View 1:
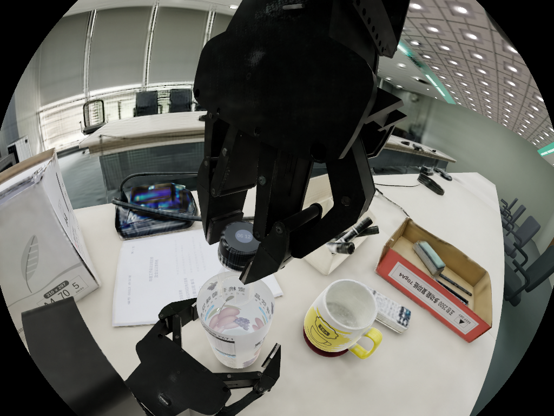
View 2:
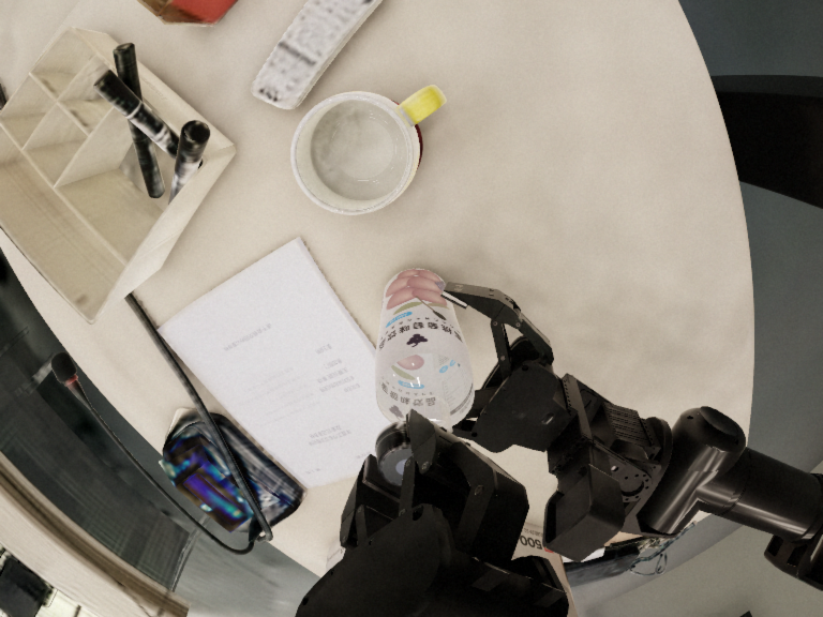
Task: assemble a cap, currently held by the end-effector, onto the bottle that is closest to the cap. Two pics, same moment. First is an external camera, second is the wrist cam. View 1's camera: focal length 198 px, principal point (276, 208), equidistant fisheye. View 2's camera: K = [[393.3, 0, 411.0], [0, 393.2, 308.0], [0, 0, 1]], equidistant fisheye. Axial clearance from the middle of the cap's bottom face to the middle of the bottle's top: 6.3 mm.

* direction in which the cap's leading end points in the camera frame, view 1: [-0.27, 0.76, 0.59]
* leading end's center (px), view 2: (404, 443)

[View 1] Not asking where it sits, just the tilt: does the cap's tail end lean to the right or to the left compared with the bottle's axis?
right
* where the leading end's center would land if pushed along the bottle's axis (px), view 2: (403, 435)

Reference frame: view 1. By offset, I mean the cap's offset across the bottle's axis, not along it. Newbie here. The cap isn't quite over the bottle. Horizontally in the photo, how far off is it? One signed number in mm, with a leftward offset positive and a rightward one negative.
-2.3 mm
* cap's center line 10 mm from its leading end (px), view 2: (405, 454)
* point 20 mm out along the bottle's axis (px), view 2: (431, 460)
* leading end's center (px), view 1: (239, 254)
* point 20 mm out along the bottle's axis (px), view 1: (236, 256)
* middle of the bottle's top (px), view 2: (429, 434)
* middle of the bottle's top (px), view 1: (235, 275)

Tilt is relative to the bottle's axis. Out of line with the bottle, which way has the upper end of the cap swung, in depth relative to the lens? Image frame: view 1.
Toward the lens

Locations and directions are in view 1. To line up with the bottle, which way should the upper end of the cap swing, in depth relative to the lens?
Away from the lens

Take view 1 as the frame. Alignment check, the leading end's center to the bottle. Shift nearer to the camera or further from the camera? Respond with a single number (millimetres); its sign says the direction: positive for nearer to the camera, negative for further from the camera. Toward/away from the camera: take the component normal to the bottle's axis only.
14.2

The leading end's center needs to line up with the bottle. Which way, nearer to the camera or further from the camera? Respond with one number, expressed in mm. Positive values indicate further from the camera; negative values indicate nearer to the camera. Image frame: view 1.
-14.2
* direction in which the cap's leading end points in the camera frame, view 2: [-0.10, -0.32, 0.94]
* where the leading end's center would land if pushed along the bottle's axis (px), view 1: (239, 260)
